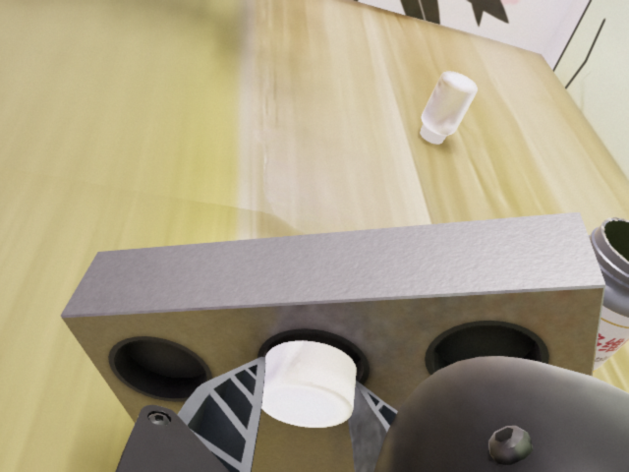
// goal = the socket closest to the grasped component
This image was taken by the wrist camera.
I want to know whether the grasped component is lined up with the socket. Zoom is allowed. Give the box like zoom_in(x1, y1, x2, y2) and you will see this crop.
zoom_in(200, 250, 410, 460)
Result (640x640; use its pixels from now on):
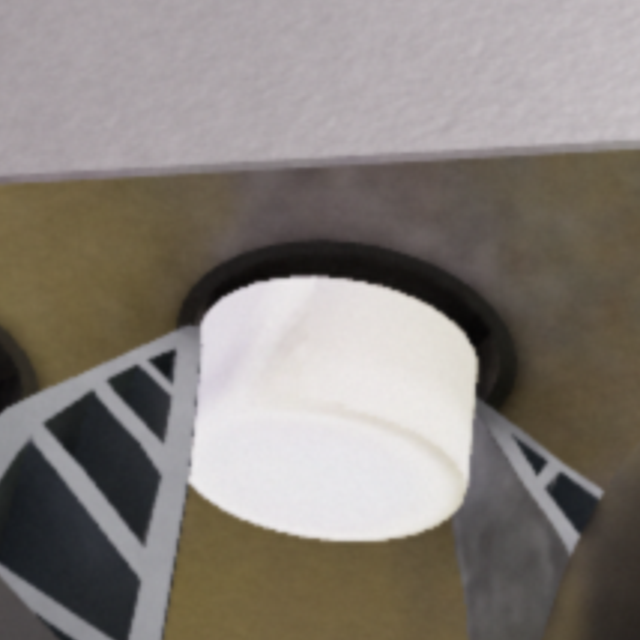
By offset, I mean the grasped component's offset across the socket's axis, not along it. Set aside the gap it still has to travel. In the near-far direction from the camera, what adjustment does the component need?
Move it farther from the camera.
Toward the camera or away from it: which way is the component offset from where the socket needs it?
Toward
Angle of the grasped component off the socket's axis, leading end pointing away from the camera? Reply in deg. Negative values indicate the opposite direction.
-7
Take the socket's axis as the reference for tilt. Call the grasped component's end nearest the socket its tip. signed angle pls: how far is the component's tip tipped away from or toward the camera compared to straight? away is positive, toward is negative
-7°
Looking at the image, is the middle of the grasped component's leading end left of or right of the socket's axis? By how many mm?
0.8 mm left
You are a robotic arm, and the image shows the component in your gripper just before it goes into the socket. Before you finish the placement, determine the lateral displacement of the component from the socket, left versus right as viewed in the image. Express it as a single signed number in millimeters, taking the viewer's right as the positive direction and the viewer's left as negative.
-0.8 mm
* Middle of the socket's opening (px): (345, 353)
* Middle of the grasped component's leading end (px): (338, 347)
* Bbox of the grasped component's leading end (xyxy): [201, 271, 476, 415]
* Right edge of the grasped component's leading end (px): (476, 368)
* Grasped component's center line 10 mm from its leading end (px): (325, 440)
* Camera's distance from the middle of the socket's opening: 18.6 cm
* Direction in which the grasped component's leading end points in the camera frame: [0.12, -0.74, 0.66]
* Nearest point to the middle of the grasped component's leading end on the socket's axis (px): (343, 369)
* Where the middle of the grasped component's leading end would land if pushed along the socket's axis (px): (340, 332)
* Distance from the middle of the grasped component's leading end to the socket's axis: 3.4 mm
